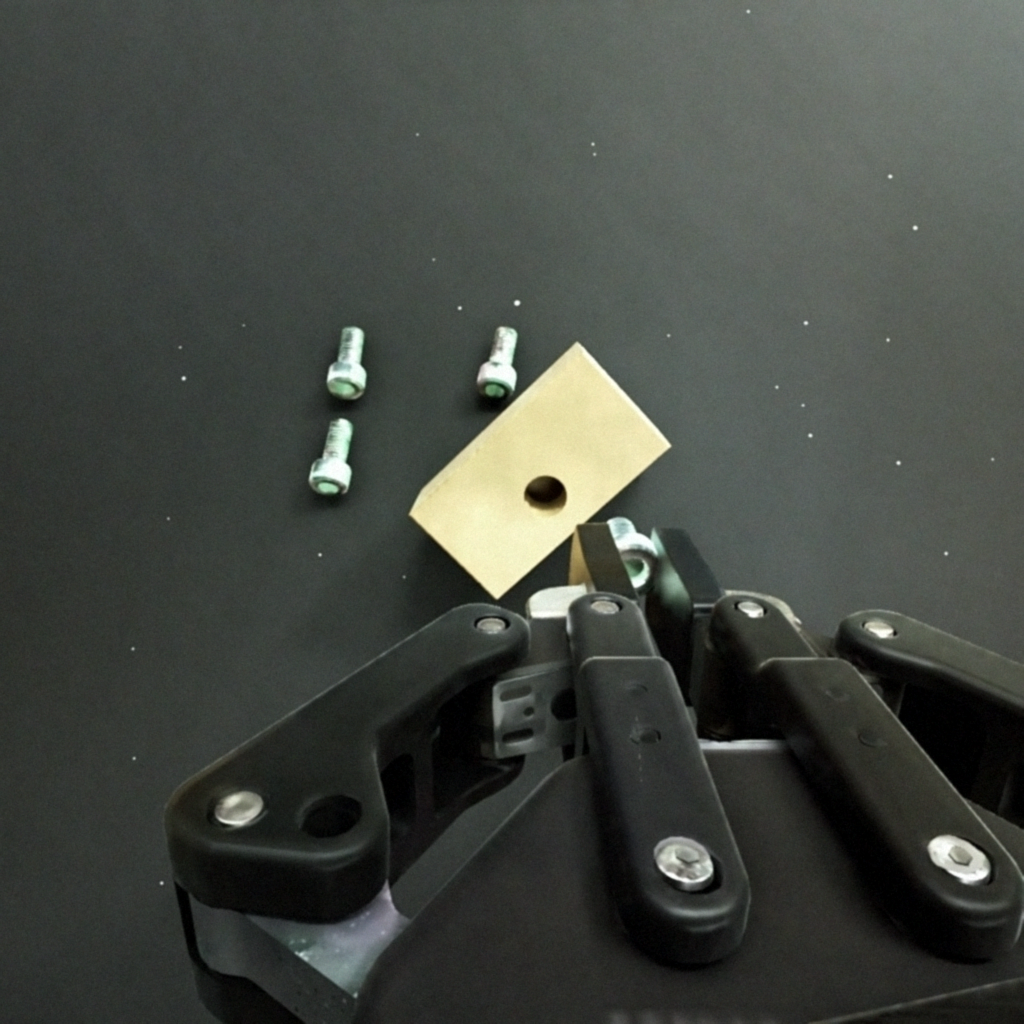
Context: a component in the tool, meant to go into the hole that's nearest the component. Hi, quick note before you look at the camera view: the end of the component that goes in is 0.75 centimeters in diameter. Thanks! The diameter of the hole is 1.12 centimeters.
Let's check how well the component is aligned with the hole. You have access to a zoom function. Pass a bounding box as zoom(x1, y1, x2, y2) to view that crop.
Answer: zoom(460, 400, 710, 650)
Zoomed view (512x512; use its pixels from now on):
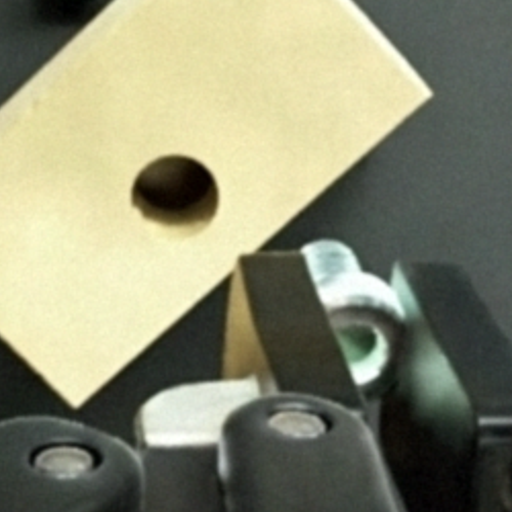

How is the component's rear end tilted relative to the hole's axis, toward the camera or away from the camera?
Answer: Away

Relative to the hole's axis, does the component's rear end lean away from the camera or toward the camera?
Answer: Away

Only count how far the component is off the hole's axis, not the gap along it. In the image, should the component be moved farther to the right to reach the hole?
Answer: No

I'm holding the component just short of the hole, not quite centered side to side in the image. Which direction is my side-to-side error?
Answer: Rightward.

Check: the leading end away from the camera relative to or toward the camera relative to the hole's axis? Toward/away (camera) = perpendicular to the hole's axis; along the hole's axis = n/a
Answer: Away
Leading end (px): (324, 271)
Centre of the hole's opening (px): (175, 197)
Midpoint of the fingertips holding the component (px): (336, 341)
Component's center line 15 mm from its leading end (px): (342, 320)
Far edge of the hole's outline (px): (184, 239)
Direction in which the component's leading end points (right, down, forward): [0.00, -0.32, 0.95]
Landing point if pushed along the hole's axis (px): (309, 226)
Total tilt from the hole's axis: 2°
